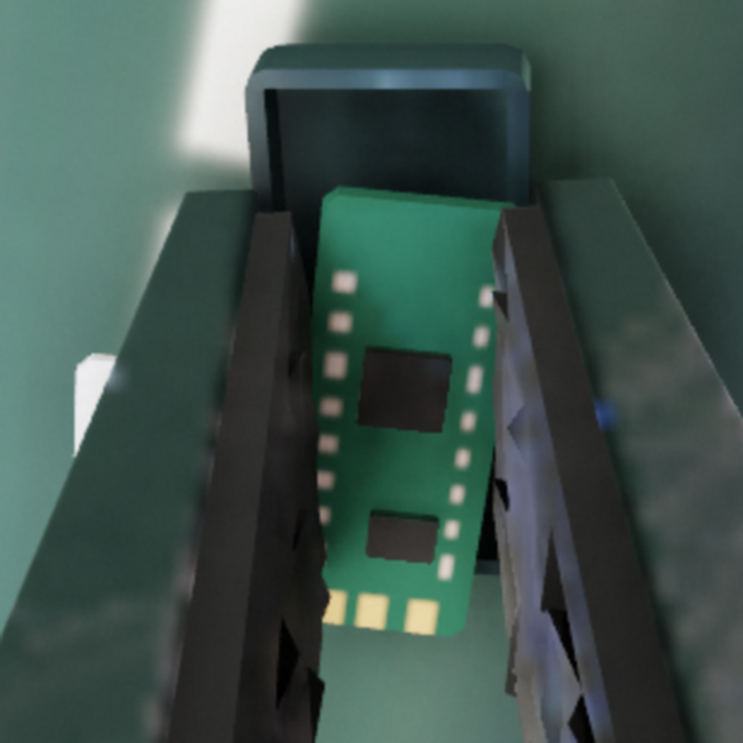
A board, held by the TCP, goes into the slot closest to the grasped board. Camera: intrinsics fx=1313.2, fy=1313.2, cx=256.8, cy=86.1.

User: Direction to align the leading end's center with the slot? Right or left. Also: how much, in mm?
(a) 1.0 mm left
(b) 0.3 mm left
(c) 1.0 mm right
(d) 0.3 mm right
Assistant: a

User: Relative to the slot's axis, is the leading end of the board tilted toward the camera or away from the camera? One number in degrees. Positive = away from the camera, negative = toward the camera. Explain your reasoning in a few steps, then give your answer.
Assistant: Leading end at [397, 418]
10 mm back along its center line: [401, 534]
If it were straight, that would be at [375, 537]
The difference has a component of 7.4 px toward the camera
At about 15.54 px/mm, that's 7.4 / 15.54 = 0.5 mm
Its rear end leans asin(0.5 / 10) = 3° that way, so its leading end points away from the camera
Answer: 3

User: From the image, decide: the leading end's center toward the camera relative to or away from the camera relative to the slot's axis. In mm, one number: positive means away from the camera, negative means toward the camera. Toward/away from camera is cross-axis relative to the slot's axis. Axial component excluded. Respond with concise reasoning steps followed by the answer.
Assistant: Leading end at [397, 418], slot at [394, 337]
Gap along the axis ≈ 1.3 mm
Pushed straight in, it lands at [399, 404]
Its miss has a component of 63.6 px away from the camera
Scale that way ≈ 14.44 px/mm
Offset = 63.6 / 14.44 = 4.4 mm
Answer: 4.4

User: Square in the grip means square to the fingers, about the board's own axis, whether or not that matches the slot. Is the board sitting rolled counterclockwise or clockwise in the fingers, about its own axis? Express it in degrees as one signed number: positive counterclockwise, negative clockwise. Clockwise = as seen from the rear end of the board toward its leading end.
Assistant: -8

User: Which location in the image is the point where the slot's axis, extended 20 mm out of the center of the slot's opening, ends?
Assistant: [342, 590]
